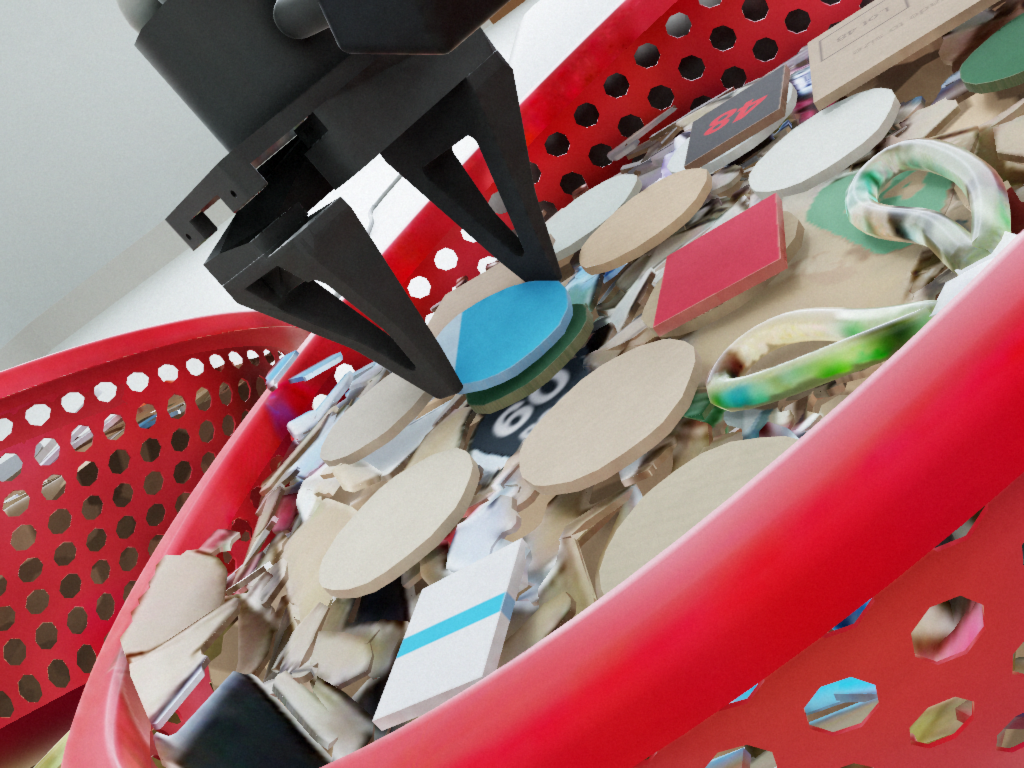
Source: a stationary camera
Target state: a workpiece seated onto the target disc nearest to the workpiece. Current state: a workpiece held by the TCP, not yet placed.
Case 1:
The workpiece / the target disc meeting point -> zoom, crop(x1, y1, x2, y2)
crop(390, 210, 670, 490)
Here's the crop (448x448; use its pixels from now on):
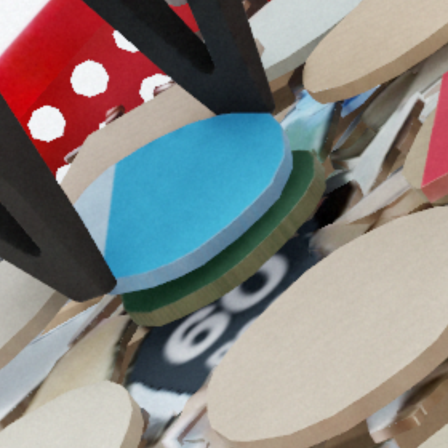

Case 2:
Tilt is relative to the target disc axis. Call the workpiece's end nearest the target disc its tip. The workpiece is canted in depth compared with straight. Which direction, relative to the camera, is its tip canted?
Away from the camera

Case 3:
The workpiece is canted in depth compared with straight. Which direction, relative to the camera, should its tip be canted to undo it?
Toward the camera

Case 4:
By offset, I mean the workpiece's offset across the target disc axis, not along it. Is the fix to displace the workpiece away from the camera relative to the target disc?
No

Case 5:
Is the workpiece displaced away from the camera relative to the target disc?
Yes

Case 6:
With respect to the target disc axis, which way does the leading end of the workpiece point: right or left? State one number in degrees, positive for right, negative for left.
-7.2

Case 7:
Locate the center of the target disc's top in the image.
(214, 230)

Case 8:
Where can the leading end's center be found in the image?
(177, 206)

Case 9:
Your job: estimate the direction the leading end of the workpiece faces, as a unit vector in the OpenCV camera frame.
[0.45, 0.75, 0.48]

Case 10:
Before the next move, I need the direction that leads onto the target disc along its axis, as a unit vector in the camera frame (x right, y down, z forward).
[0.60, 0.74, 0.32]

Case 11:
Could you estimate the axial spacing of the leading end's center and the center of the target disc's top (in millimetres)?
7 mm

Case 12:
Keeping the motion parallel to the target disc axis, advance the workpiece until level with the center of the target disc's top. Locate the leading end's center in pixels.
(195, 229)
